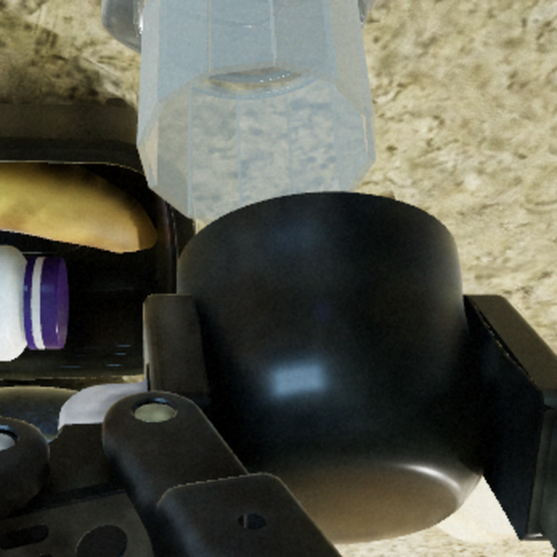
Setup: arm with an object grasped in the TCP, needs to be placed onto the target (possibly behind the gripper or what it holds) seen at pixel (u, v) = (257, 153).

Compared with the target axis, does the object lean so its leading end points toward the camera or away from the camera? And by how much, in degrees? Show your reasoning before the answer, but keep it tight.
Leading end at [314, 271]
30 mm back along its center line: [327, 439]
If it were straight, that would be at [328, 428]
The difference has a component of 12.3 px away from the camera
At about 3.25 px/mm, that's 12.3 / 3.25 = 3.8 mm
Its rear end leans asin(3.8 / 30) = 7° that way, so its leading end points toward the camera
Answer: Toward, 7°
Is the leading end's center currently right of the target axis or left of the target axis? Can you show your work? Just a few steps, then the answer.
Leading end at [314, 271], target at [257, 153]
Gap along the axis ≈ 17.5 mm
Pushed straight on, it lands at [308, 193]
Its miss has a component of 48.1 px right
Scale that way ≈ 5.82 px/mm
Offset = 48.1 / 5.82 = 8.3 mm
Answer: Right
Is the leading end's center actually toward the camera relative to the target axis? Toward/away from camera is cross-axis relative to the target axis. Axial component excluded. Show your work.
Leading end at [314, 271], target at [257, 153]
Gap along the axis ≈ 17.5 mm
Pushed straight on, it lands at [308, 193]
Its miss has a component of 45.0 px away from the camera
Scale that way ≈ 3.97 px/mm
Offset = 45.0 / 3.97 = 11.3 mm
Answer: No
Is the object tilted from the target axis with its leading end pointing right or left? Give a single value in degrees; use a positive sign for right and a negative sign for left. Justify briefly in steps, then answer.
Leading end at [314, 271]
30 mm back along its center line: [327, 439]
If it were straight, that would be at [328, 428]
The difference has a component of 1.9 px left
At about 6.69 px/mm, that's 1.9 / 6.69 = 0.3 mm
Its rear end leans asin(0.3 / 30) = 1° that way, so its leading end points right
Answer: 1
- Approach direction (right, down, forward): [0.03, -0.80, 0.60]
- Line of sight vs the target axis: 46°
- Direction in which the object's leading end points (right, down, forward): [0.02, -0.87, 0.49]
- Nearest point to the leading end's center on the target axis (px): [261, 231]
